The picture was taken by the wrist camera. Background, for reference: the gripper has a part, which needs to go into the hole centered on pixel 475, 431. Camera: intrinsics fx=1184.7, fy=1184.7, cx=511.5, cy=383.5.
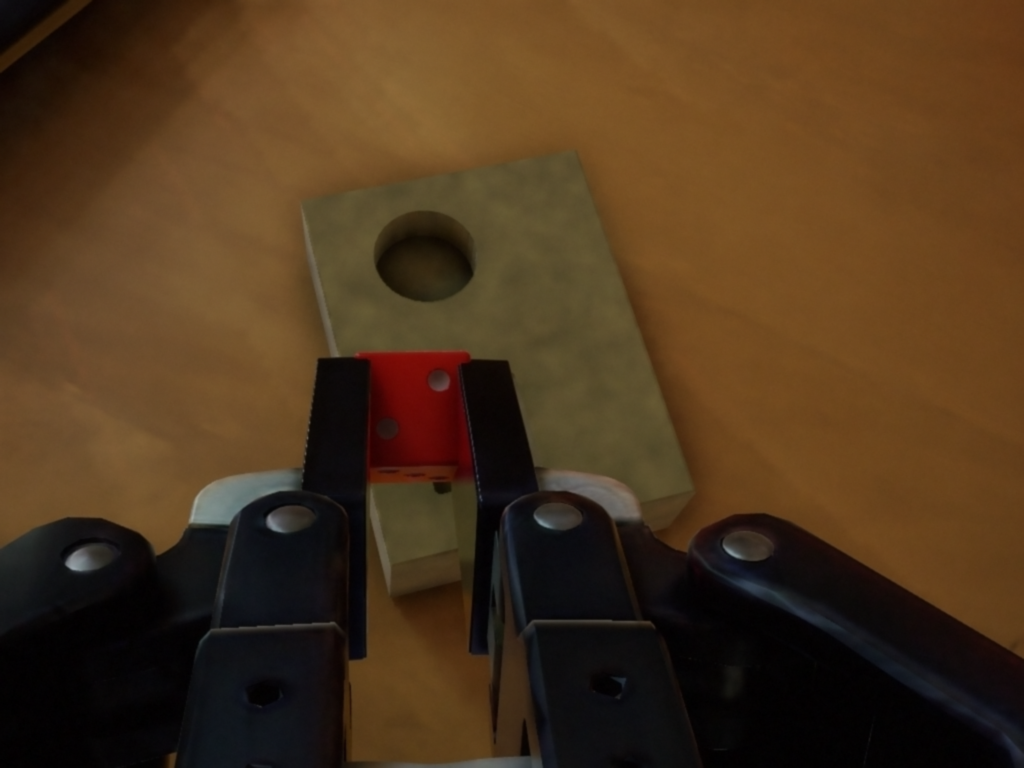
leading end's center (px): [412, 429]
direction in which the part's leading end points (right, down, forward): [-0.09, 0.23, 0.97]
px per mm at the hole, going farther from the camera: 5.4
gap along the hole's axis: 31.9 mm
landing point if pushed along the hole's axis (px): [407, 496]

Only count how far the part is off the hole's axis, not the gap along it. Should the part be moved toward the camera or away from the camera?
away from the camera

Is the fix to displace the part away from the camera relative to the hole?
Yes

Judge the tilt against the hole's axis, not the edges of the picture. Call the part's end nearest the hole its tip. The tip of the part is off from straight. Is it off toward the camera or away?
away

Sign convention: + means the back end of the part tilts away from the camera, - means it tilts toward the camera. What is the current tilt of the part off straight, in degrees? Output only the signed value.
-10

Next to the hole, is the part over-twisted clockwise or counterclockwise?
clockwise

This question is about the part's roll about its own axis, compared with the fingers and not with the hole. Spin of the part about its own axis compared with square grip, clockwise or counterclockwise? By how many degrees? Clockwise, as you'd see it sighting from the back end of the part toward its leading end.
1° counterclockwise
